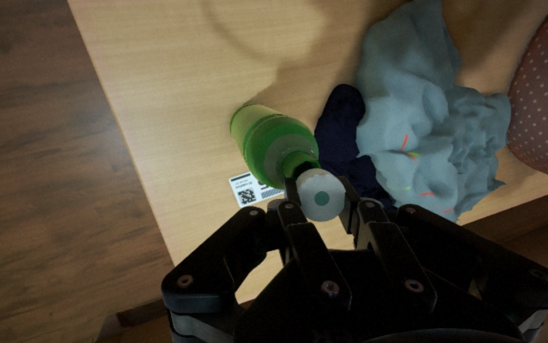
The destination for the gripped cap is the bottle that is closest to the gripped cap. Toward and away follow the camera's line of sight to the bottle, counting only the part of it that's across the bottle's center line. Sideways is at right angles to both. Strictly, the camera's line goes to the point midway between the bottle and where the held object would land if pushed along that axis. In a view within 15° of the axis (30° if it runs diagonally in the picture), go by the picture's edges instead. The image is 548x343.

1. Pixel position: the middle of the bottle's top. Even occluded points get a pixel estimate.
x=306, y=175

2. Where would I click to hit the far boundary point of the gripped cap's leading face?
x=331, y=204

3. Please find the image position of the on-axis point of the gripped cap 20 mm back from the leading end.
x=321, y=198

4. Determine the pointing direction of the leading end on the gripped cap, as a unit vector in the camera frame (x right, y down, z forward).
[-0.02, -0.18, 0.98]

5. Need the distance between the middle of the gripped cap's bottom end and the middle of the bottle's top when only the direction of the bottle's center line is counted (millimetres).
7.1 mm

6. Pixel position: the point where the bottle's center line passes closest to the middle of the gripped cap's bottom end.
x=311, y=179

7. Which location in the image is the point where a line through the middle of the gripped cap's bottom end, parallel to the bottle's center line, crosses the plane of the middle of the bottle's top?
x=311, y=185

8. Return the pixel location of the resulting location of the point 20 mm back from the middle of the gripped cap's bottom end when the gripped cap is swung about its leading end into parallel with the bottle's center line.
x=329, y=203

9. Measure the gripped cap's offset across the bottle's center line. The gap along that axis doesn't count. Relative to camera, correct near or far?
Near

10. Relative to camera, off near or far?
Far

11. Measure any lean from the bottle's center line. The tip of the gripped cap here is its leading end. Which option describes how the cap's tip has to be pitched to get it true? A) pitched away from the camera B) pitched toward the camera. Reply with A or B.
B
